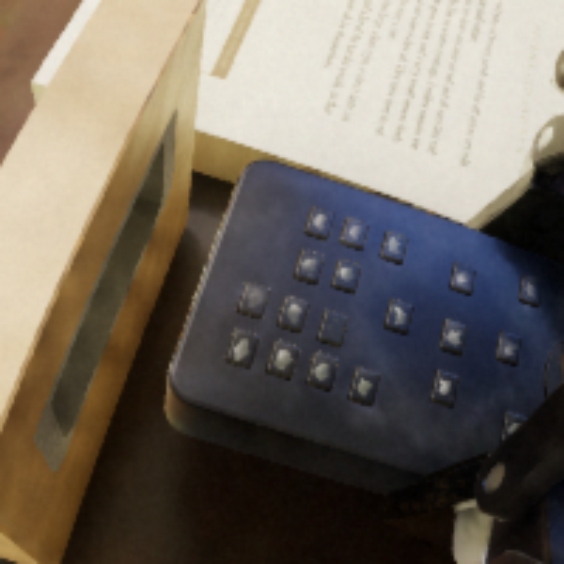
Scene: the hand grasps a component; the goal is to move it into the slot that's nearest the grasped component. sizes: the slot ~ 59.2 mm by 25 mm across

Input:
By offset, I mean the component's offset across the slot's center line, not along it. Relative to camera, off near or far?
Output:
Far

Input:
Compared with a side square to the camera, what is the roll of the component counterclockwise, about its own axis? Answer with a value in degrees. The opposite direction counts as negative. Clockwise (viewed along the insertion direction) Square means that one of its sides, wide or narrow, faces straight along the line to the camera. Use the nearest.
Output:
-28

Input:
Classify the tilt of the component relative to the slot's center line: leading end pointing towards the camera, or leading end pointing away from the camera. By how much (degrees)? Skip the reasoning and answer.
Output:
towards, 1°
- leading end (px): (202, 287)
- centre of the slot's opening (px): (113, 287)
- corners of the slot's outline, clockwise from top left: (164, 136), (162, 203), (66, 443), (49, 402)
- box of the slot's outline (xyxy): [49, 136, 164, 443]
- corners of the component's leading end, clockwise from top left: (245, 157), (233, 213), (160, 421), (162, 384)
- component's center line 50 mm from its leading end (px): (429, 360)
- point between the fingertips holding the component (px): (447, 393)
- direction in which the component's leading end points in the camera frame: [-0.95, -0.30, -0.07]
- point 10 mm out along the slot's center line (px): (161, 302)
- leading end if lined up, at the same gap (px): (189, 311)
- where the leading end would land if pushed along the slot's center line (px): (130, 265)
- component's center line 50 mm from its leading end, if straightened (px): (430, 360)
